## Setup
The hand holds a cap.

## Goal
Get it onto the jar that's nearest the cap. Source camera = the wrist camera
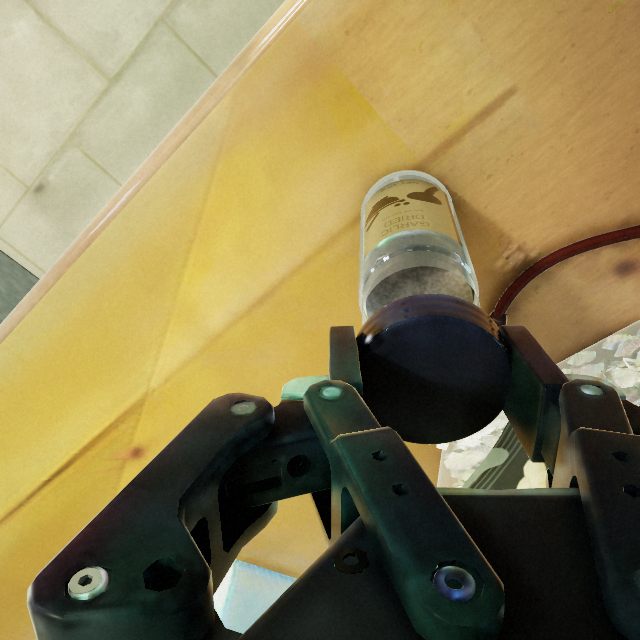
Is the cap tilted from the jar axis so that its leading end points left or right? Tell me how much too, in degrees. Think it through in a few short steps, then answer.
Leading end at [427, 359]
10 mm back along its center line: [429, 379]
If it were straight, that would be at [430, 380]
The difference has a component of 0.2 px left
At about 3.61 px/mm, that's 0.2 / 3.61 = 0.1 mm
Its rear end leans asin(0.1 / 10) = 1° that way, so its leading end points right
=> right, 1 degree

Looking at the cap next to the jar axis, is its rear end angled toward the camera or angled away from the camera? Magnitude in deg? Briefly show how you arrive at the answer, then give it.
If it were straight, the cap would be seen about 38° from end-on
It's seen about 35° from end-on
Its rear end leans 38 - 35 = 3° toward the camera, so its leading end points away from the camera
=> toward, 3 degrees

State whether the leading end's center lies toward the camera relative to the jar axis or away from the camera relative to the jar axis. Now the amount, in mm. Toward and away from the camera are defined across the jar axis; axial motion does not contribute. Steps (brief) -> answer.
Leading end at [427, 359], jar at [418, 305]
Gap along the axis ≈ 33.3 mm
Pushed straight on, it lands at [419, 300]
Its miss has a component of 4.6 px toward the camera
Scale that way ≈ 2.46 px/mm
Offset = 4.6 / 2.46 = 1.9 mm
=> toward, 1.9 mm

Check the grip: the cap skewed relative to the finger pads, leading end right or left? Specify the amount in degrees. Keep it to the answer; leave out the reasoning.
right, 4 degrees

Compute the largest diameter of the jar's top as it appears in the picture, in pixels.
108 px

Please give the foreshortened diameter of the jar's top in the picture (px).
89 px

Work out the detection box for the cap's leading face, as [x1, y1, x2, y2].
[351, 292, 504, 416]

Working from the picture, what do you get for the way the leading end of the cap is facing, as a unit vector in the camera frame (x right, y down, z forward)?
[0.08, -0.52, 0.85]

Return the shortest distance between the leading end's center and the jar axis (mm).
1.9 mm
